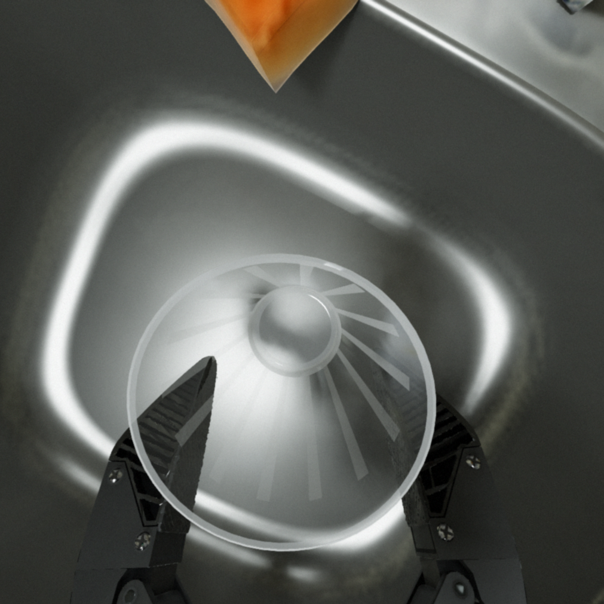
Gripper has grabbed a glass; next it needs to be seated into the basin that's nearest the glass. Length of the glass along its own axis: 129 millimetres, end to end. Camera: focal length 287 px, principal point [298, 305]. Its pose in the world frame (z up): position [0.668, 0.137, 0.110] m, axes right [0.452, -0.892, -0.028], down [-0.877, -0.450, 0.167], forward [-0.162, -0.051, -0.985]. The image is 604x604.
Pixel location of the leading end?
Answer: [295, 328]

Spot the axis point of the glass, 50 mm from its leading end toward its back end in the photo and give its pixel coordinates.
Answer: [291, 345]

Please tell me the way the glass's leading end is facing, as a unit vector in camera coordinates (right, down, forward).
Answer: [0.03, -0.10, 0.99]

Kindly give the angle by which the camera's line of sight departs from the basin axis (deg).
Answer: 22.9 degrees

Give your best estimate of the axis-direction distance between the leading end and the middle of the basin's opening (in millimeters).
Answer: 5.6 mm

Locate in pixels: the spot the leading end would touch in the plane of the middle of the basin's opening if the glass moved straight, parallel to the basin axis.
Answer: [295, 327]

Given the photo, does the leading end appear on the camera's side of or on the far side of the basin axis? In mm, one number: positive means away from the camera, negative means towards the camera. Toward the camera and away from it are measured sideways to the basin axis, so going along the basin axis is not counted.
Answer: -36.8

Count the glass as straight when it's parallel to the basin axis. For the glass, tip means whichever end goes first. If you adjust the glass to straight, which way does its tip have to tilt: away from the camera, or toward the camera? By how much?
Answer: Toward the camera, 3.5 degrees

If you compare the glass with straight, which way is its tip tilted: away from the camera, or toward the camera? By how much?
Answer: Away from the camera, 3.5 degrees

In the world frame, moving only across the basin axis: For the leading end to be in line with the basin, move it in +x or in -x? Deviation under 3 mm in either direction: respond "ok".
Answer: -x

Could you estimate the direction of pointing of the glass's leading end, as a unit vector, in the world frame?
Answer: [-0.06, -0.03, -1.00]

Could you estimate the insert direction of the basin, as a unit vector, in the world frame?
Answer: [0.00, 0.00, -1.00]

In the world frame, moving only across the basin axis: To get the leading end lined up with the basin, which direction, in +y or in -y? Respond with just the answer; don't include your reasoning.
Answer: +y
